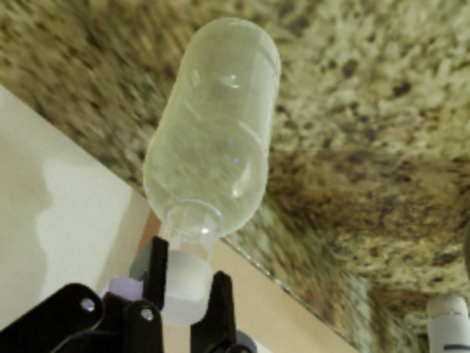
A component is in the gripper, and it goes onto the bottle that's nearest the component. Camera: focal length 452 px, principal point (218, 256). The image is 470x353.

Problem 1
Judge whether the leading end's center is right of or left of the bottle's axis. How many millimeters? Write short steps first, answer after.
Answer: Leading end at (180, 271), bottle at (186, 252)
Gap along the axis ≈ 7.6 mm
Pushed straight on, it lands at (183, 257)
Its miss has a component of 1.2 px left
Scale that way ≈ 2.36 px/mm
Offset = 1.2 / 2.36 = 0.5 mm
Final answer: 0.5 mm left
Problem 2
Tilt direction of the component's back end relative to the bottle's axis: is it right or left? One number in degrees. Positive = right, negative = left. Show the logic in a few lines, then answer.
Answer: Leading end at (180, 271)
10 mm back along its center line: (175, 290)
If it were straight, that would be at (175, 290)
The difference has a component of 0.4 px right
At about 2.48 px/mm, that's 0.4 / 2.48 = 0.2 mm
Its back end leans asin(0.2 / 10) = 1° that way, so its leading end points left
Final answer: 1
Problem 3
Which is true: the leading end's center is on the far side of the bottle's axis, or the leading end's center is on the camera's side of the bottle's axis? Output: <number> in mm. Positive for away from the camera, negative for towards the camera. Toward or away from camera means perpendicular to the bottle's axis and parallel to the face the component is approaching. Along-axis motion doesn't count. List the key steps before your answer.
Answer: Leading end at (180, 271), bottle at (186, 252)
Gap along the axis ≈ 7.6 mm
Pushed straight on, it lands at (183, 257)
Its miss has a component of 4.7 px away from the camera
Scale that way ≈ 1.41 px/mm
Offset = 4.7 / 1.41 = 3.3 mm
Final answer: 3.3
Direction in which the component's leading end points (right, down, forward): [0.13, -0.77, 0.62]
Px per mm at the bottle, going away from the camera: 1.4
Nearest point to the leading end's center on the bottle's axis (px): (182, 267)
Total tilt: 1°
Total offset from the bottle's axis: 3.4 mm
